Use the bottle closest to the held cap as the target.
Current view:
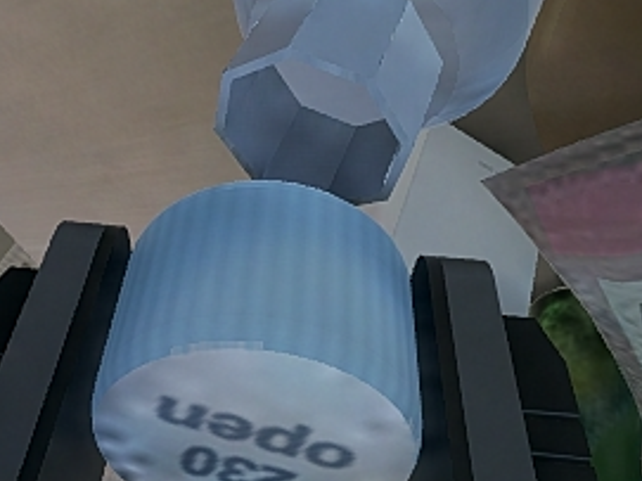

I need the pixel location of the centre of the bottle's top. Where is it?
(307, 138)

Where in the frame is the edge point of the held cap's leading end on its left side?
(133, 246)

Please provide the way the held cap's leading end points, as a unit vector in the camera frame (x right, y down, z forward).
[0.10, -0.62, 0.78]

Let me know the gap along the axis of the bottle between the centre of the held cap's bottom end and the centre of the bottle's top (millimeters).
20.6

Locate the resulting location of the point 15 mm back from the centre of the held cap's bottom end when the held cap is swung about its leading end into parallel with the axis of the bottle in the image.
(217, 393)

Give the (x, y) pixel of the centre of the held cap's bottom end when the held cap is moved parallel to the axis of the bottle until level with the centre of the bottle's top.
(320, 173)

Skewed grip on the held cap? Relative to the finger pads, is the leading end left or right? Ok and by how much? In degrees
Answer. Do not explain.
0°

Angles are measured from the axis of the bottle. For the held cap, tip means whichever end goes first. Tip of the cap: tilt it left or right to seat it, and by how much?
Right by 14°

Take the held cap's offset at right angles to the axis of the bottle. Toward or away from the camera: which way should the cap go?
Toward the camera

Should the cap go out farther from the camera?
No

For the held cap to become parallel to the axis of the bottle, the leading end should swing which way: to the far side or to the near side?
Near side

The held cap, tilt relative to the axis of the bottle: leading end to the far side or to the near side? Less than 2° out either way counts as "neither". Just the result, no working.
Far side
